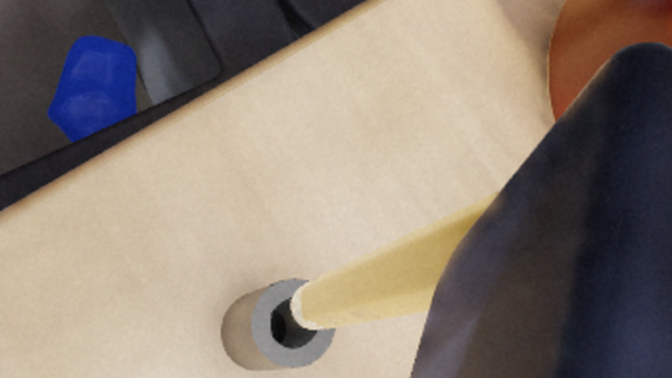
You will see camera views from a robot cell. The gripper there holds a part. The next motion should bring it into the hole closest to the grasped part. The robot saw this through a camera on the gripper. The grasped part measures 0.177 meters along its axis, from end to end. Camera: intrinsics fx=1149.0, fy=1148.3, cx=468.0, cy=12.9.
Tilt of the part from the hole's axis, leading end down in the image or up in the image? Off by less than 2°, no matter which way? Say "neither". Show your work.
Leading end at [314, 305]
50 mm back along its center line: [371, 287]
If it were straight, that would be at [414, 278]
The difference has a component of 9.4 px down in the image
At about 8.38 px/mm, that's 9.4 / 8.38 = 1.1 mm
Its tail end leans asin(1.1 / 50) = 1° that way, so its leading end points up in the image
=> neither
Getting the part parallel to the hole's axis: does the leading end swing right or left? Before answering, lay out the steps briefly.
Leading end at [314, 305]
50 mm back along its center line: [371, 287]
If it were straight, that would be at [414, 278]
The difference has a component of 42.0 px left
At about 7.82 px/mm, that's 42.0 / 7.82 = 5.4 mm
Its tail end leans asin(5.4 / 50) = 6° that way, so its leading end points right
=> Left
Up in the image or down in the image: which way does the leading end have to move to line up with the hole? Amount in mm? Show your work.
Leading end at [314, 305], hole at [294, 322]
Gap along the axis ≈ 33.7 mm
Pushed straight in, it lands at [270, 317]
Its miss has a component of 4.8 px up in the image
Scale that way ≈ 5.5 px/mm
Offset = 4.8 / 5.5 = 0.9 mm
=> Down, 0.9 mm
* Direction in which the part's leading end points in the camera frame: [-0.26, 0.28, 0.92]
